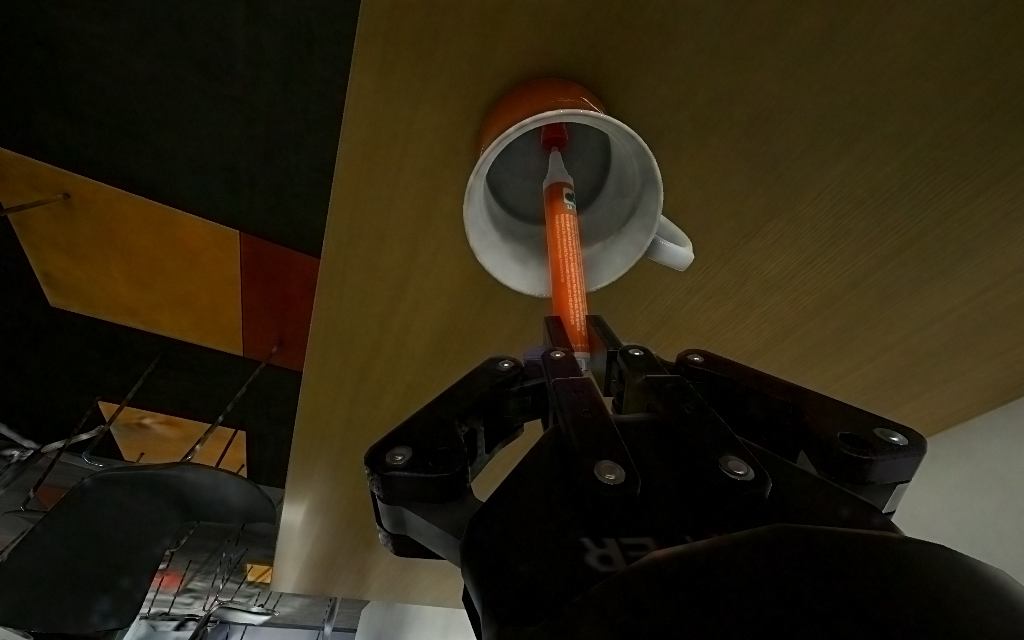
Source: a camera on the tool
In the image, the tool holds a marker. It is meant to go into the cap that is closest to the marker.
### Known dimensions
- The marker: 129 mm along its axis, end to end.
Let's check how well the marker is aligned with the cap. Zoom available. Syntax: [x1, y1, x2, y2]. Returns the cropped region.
[510, 110, 610, 210]
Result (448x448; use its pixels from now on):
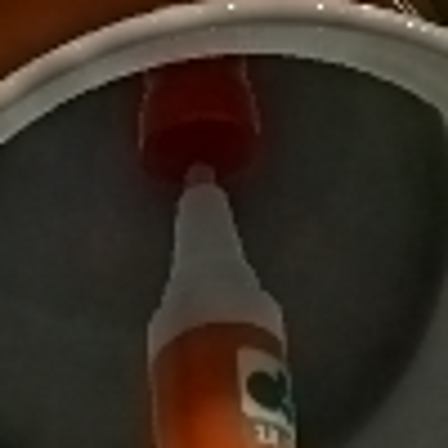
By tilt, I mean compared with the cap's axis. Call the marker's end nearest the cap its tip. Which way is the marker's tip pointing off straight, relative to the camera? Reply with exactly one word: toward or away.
away
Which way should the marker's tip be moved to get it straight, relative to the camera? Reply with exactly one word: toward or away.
toward
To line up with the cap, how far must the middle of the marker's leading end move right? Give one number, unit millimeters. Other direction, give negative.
0
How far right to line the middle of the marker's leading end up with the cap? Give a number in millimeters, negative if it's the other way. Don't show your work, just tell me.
0
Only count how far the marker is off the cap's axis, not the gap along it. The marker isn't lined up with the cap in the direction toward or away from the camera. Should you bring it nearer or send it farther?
Nearer
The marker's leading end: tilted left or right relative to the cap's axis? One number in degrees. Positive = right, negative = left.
-2
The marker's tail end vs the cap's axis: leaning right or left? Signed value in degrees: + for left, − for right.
-2
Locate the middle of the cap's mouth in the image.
(199, 152)
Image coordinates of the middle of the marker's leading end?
(199, 170)
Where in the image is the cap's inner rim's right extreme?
(250, 145)
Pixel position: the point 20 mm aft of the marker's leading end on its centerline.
(211, 297)
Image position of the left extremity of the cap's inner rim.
(149, 158)
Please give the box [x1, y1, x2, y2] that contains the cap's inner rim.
[149, 118, 250, 183]
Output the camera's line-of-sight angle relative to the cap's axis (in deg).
55
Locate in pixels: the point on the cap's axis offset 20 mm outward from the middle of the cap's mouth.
(208, 298)
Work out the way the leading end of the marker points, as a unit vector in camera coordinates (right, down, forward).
[-0.04, -0.95, 0.32]
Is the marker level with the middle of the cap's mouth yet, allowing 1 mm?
yes
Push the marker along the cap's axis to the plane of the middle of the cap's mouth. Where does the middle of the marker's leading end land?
(198, 163)
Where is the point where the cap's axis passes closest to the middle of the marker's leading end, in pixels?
(200, 159)
